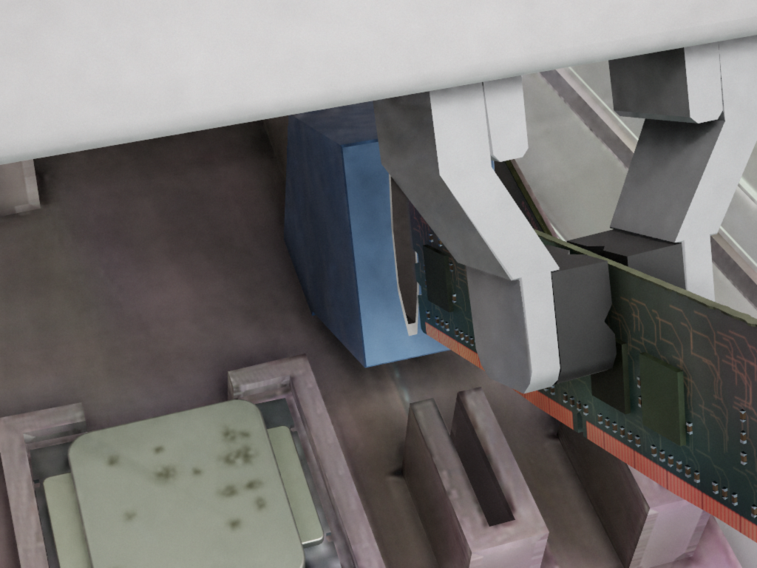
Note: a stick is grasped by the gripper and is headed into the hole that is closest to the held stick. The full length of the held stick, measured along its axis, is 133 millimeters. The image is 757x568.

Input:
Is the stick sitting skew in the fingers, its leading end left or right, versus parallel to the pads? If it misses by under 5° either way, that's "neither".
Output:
neither
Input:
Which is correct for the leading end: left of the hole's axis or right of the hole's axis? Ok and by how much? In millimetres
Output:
0.5 mm right
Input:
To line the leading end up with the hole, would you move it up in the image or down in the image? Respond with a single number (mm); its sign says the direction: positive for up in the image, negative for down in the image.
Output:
+0.2
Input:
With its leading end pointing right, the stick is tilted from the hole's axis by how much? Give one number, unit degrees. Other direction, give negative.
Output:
-5
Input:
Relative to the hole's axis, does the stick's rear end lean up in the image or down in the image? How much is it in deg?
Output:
1° up
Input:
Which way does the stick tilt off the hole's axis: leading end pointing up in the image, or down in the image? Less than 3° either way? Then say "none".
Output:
none
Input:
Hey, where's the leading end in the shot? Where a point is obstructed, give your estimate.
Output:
(416, 256)
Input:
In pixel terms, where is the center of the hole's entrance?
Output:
(405, 249)
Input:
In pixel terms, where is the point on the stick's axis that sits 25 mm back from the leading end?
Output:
(474, 286)
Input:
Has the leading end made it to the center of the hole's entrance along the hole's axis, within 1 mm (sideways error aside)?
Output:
No
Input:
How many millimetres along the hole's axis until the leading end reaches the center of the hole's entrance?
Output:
5.6 mm
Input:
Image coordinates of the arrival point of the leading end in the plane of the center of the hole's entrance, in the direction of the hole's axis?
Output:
(407, 249)
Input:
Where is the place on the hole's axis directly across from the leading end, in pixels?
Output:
(414, 255)
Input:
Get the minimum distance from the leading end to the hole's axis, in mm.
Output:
0.6
